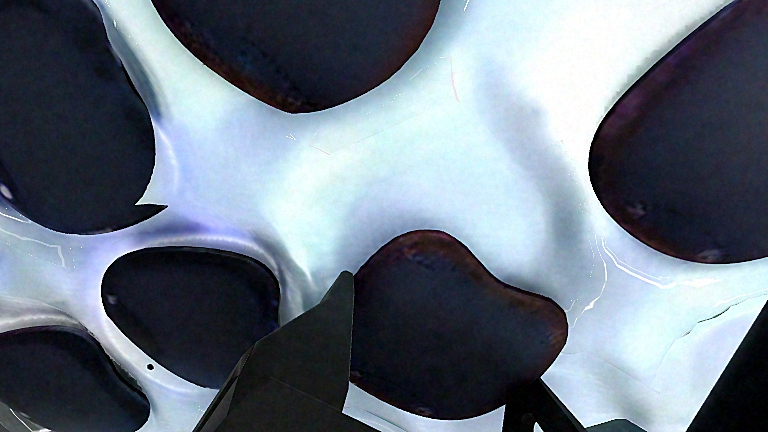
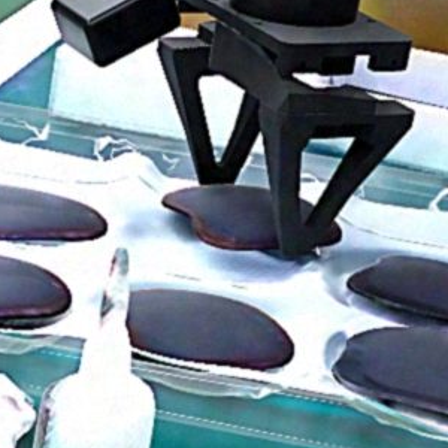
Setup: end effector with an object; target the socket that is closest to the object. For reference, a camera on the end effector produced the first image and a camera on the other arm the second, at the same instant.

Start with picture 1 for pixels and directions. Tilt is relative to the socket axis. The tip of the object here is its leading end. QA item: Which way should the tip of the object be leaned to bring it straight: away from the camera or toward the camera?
The tip should be leaned 2° toward the camera.
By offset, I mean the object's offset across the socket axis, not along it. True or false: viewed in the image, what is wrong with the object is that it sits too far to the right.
False
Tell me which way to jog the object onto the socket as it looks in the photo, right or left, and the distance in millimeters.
Right, 0.8 millimeters
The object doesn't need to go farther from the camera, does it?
No, it doesn't.
